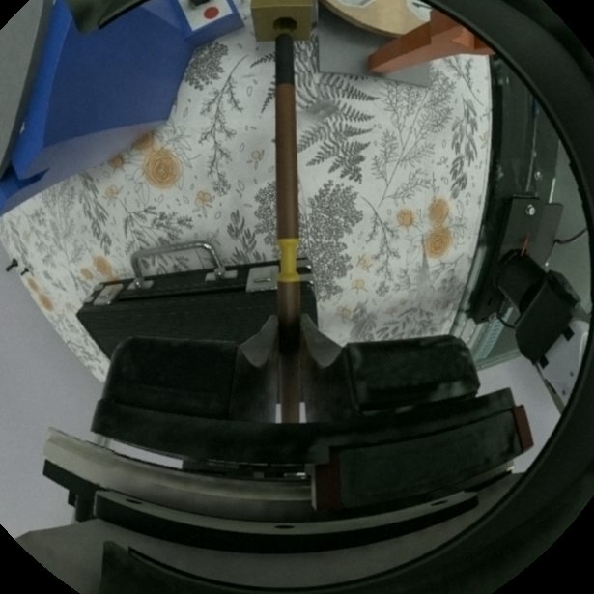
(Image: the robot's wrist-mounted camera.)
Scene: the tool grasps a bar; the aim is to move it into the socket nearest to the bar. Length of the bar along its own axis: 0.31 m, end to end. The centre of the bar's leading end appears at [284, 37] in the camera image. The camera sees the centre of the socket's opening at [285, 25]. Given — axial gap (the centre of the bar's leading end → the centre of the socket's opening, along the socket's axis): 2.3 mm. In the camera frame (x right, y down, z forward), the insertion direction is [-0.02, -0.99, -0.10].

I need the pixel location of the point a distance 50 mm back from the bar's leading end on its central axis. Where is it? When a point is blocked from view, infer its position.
[285, 89]

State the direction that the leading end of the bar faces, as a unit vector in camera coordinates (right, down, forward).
[-0.02, -1.00, -0.10]

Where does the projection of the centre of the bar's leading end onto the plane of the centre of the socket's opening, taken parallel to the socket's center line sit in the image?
[283, 35]

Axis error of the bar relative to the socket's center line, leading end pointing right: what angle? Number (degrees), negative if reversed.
0

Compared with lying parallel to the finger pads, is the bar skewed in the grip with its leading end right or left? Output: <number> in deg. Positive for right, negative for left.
0

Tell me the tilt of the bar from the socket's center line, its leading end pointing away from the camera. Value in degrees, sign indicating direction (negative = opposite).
0

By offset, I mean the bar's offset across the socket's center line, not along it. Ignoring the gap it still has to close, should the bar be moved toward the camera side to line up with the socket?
Yes

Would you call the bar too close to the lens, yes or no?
No
